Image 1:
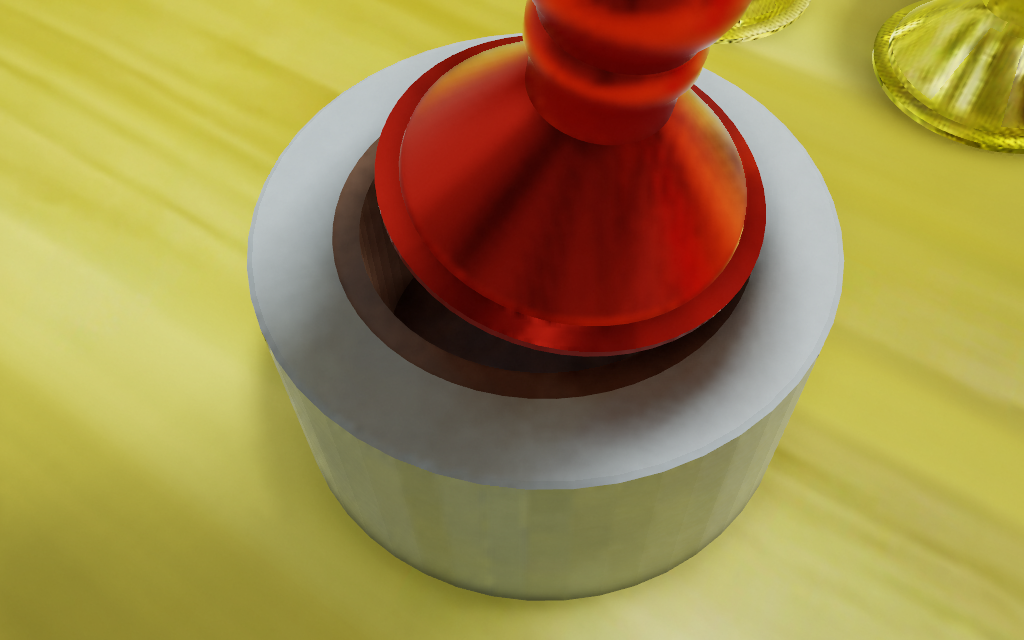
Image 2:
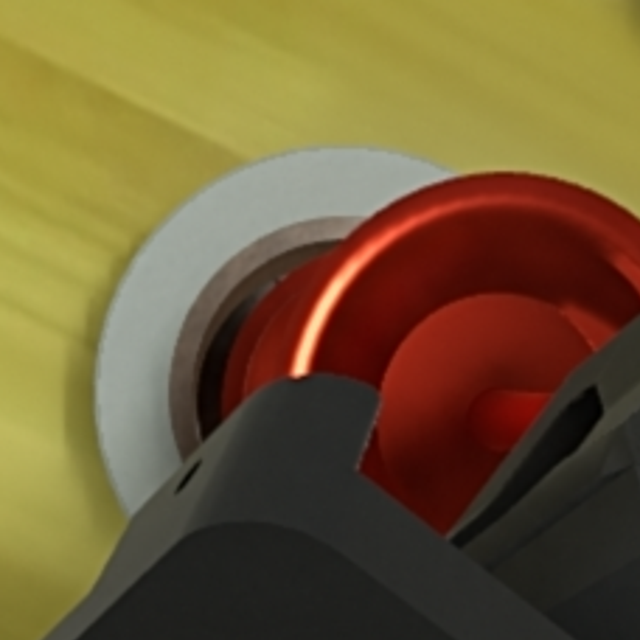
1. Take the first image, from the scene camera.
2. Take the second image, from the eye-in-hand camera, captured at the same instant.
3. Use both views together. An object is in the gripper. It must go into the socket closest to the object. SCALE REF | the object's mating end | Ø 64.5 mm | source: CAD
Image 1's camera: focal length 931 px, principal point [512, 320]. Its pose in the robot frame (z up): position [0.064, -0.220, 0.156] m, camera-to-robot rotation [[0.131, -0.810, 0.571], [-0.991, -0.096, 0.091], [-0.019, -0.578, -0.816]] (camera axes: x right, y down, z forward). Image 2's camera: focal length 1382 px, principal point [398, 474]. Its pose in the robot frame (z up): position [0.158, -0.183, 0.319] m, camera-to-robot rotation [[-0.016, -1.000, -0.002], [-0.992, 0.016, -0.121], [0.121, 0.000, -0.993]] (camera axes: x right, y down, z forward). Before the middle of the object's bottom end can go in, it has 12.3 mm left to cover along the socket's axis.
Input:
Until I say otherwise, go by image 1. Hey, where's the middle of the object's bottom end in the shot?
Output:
[571, 184]
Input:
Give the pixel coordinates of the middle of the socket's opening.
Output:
[542, 217]
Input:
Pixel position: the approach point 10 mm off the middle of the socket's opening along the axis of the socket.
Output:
[543, 177]
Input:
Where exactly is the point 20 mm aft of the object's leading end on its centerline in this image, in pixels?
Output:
[596, 100]
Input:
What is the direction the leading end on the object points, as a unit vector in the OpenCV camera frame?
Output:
[-0.12, 0.49, 0.86]
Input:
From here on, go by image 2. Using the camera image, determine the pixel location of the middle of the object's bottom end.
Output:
[380, 407]
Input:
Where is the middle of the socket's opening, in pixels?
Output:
[349, 395]
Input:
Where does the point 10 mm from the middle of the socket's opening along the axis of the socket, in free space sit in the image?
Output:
[354, 392]
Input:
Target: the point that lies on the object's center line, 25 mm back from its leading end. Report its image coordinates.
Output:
[416, 410]
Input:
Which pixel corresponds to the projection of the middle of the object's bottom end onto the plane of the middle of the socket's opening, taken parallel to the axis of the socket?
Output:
[374, 410]
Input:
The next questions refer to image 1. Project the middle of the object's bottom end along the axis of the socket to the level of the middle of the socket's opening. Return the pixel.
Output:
[569, 233]
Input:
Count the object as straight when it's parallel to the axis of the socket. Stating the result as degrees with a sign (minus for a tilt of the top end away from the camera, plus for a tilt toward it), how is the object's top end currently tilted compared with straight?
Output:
+5.2°
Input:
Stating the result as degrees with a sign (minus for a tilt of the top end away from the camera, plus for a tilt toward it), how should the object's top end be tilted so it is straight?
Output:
-5.2°
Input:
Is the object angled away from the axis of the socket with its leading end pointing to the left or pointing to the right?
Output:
Left
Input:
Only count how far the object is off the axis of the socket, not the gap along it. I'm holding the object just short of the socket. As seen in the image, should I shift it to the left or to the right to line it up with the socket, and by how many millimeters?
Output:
To the left, 5 mm
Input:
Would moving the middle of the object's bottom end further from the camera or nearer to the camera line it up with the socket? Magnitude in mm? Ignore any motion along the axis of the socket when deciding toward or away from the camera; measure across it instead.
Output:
4 mm further
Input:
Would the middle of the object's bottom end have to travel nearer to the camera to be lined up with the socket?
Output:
No
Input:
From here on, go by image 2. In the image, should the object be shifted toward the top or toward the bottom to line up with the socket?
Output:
Toward the top
